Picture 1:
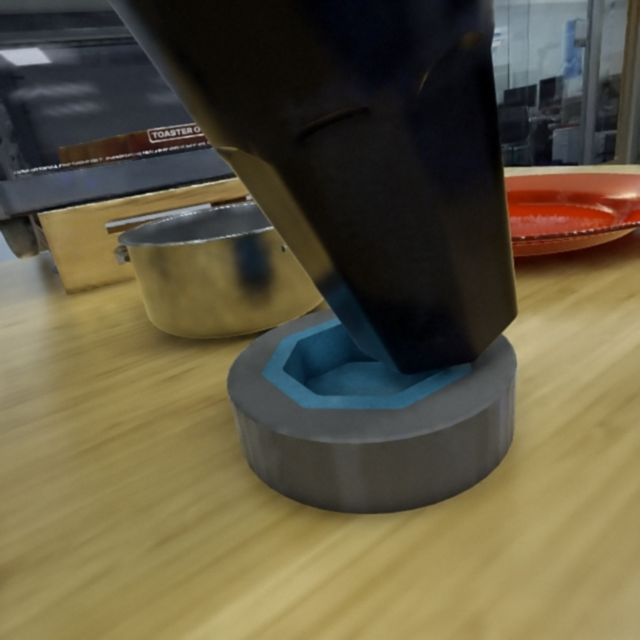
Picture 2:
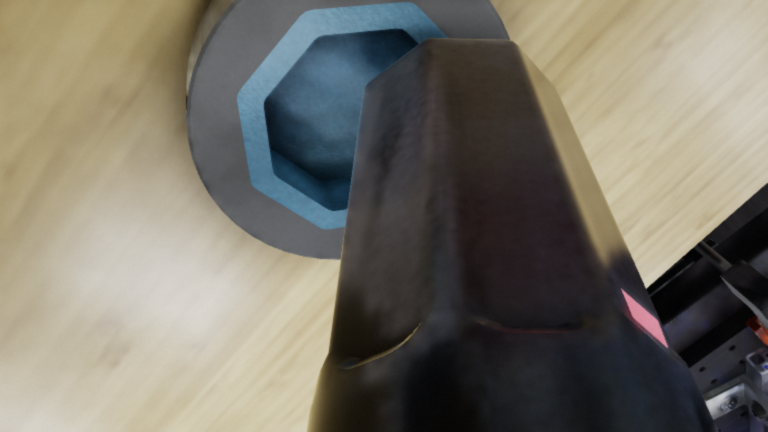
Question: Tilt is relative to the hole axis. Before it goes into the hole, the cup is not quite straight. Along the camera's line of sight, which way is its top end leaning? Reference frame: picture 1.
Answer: Toward the camera
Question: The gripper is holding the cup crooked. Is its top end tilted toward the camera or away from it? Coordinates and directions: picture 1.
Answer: toward
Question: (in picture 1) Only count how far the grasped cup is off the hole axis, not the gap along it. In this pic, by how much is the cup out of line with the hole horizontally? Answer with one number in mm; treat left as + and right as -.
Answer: -23 mm
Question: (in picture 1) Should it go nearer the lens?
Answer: Yes
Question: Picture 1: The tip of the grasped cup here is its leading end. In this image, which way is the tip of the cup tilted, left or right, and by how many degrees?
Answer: Right, 15.1 degrees
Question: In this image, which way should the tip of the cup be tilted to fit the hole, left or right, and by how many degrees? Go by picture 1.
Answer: Left, 15.1 degrees
